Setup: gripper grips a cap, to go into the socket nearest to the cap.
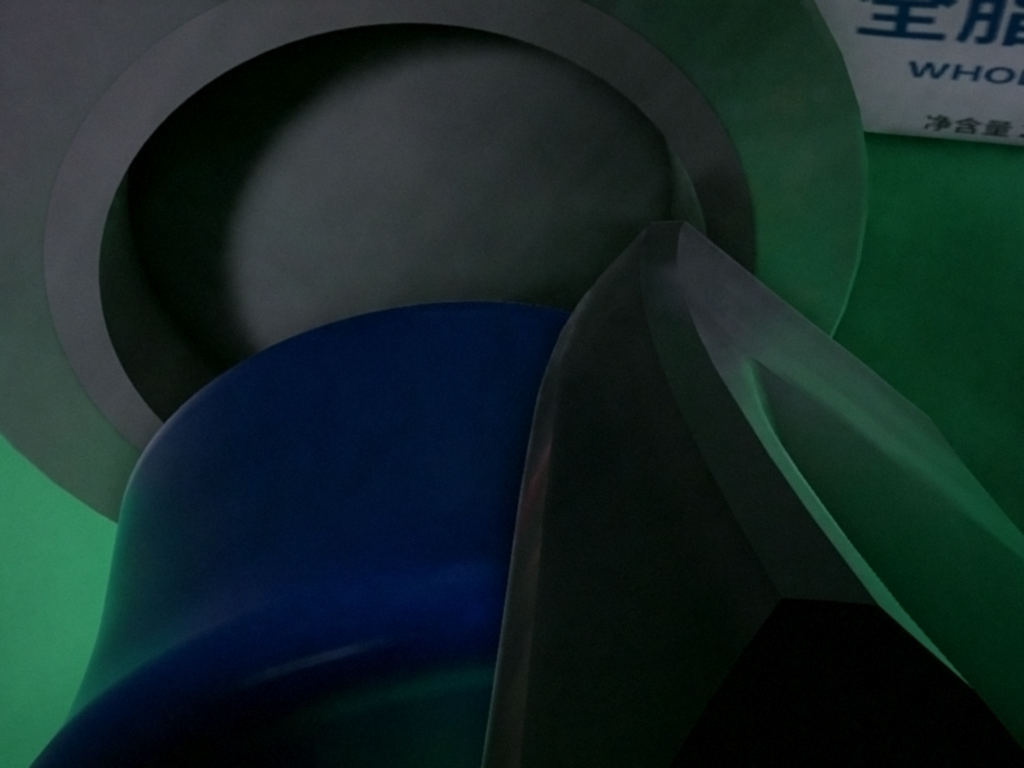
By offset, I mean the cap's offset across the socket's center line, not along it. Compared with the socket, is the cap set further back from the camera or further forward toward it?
Further back
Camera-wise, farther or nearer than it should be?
Farther
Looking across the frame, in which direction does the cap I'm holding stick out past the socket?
To the right.
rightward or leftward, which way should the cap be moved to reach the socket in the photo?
leftward
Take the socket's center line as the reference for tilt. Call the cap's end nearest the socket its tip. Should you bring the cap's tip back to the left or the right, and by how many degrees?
The right, 2°
